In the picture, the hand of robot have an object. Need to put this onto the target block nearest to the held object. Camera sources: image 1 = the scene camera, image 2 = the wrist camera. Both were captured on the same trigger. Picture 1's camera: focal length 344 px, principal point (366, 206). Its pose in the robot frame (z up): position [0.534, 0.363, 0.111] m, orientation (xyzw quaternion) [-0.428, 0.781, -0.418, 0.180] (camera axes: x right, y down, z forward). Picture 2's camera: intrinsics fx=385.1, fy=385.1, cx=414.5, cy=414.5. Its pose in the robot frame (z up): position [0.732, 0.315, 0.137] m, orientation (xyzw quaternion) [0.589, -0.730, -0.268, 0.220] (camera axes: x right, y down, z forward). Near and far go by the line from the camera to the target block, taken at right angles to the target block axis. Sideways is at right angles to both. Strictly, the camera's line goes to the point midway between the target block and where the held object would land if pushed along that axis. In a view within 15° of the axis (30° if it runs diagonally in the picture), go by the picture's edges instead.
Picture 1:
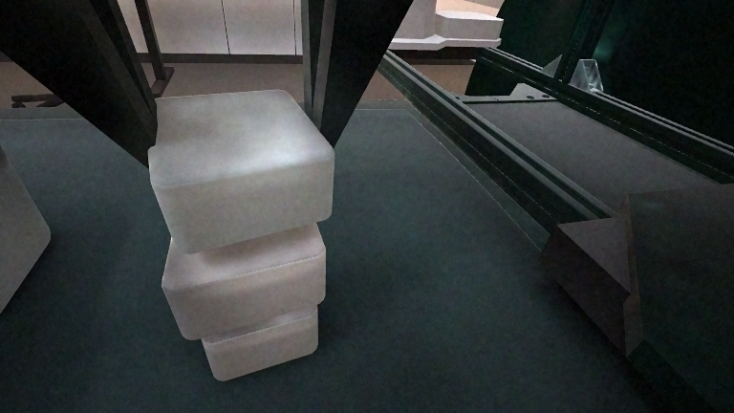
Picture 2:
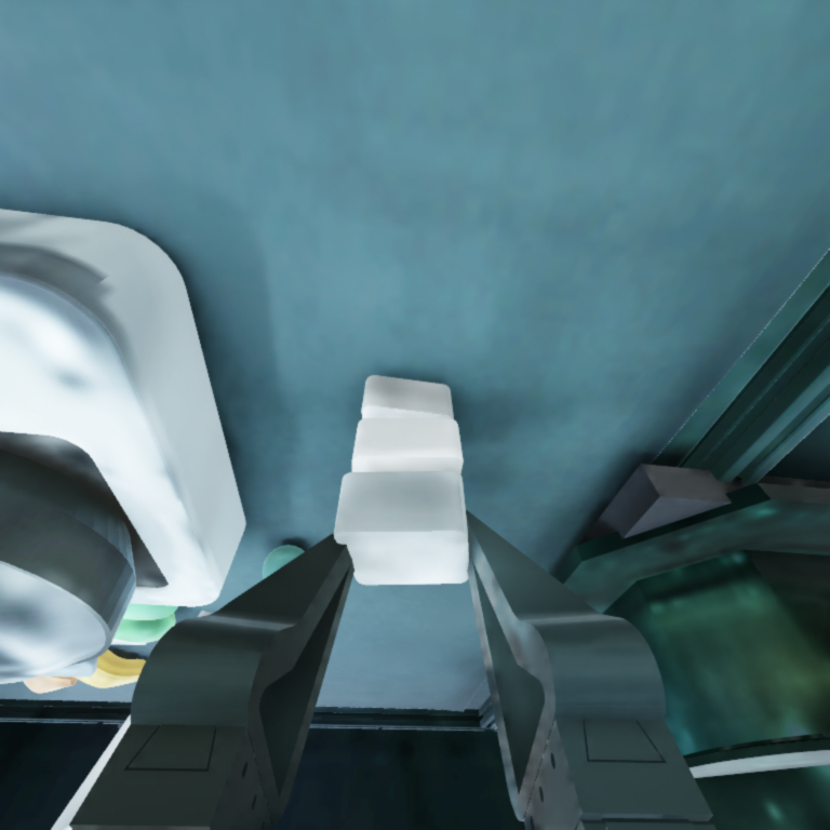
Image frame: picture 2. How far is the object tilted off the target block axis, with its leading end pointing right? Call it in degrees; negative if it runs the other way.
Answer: +1
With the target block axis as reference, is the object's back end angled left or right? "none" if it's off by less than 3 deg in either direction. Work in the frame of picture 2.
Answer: none
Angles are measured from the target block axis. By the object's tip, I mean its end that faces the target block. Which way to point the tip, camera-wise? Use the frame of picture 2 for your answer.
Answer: Away from the camera.
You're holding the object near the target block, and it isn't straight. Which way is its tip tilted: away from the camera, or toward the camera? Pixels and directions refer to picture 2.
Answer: toward
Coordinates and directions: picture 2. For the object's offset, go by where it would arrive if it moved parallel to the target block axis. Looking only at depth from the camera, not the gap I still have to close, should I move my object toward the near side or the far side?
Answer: Toward the far side.
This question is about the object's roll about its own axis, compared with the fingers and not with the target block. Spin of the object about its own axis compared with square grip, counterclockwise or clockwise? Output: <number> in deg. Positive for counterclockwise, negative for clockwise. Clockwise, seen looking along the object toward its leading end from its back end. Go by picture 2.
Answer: +6
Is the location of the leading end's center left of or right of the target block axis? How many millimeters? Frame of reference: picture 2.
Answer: 1.7 mm right
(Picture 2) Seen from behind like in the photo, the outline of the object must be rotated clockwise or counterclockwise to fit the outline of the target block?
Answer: clockwise
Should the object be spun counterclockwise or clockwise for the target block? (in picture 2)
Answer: Clockwise
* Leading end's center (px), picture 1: (245, 190)
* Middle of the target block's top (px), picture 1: (245, 223)
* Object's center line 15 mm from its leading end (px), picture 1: (238, 147)
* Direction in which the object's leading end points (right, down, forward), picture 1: [-0.10, 0.74, 0.66]
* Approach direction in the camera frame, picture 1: [-0.08, 0.81, 0.58]
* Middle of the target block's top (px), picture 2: (403, 493)
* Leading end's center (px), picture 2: (408, 501)
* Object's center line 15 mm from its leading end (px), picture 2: (407, 541)
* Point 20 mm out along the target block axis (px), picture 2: (402, 540)
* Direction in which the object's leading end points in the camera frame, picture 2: [0.01, -0.72, 0.69]
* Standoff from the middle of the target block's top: 7.9 mm
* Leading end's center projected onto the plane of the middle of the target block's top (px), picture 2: (408, 484)
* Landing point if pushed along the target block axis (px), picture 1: (249, 212)
